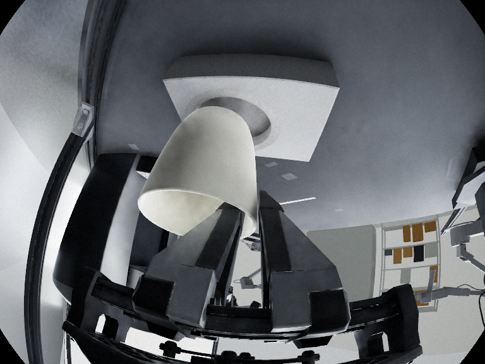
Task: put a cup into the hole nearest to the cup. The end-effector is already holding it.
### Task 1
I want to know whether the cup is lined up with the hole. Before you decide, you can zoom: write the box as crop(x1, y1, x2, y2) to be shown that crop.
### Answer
crop(120, 90, 360, 330)
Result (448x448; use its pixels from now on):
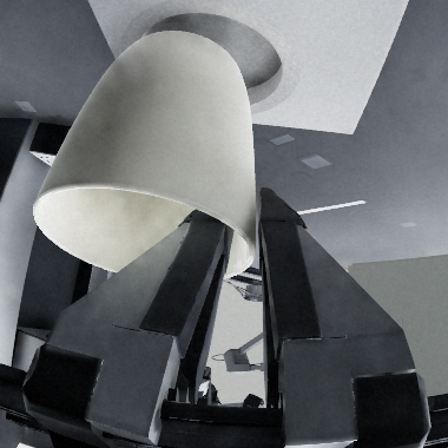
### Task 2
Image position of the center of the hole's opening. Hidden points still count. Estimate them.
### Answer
(208, 67)
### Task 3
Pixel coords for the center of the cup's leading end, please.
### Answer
(180, 80)
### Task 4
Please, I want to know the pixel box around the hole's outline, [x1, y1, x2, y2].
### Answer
[137, 12, 282, 108]
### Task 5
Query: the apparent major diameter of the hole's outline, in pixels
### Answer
147 px
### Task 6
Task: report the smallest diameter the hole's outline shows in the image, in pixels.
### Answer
92 px
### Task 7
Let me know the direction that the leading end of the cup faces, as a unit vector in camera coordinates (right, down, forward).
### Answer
[0.08, -0.82, 0.57]
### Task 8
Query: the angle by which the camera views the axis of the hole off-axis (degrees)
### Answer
52 deg
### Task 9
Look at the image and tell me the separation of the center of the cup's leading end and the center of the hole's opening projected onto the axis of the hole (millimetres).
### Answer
7 mm
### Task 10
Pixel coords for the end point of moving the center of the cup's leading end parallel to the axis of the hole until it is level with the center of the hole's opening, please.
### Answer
(183, 69)
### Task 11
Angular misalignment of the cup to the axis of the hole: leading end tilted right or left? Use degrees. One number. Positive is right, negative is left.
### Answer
-1
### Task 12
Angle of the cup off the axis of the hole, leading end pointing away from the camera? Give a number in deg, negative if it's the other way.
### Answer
12
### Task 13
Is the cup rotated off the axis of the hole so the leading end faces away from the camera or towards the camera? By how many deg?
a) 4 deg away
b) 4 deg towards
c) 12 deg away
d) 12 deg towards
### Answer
c
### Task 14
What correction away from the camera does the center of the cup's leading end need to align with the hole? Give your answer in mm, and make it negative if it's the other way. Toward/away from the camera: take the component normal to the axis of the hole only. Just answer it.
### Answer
-6
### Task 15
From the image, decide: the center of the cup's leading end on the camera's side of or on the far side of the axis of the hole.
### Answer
far side
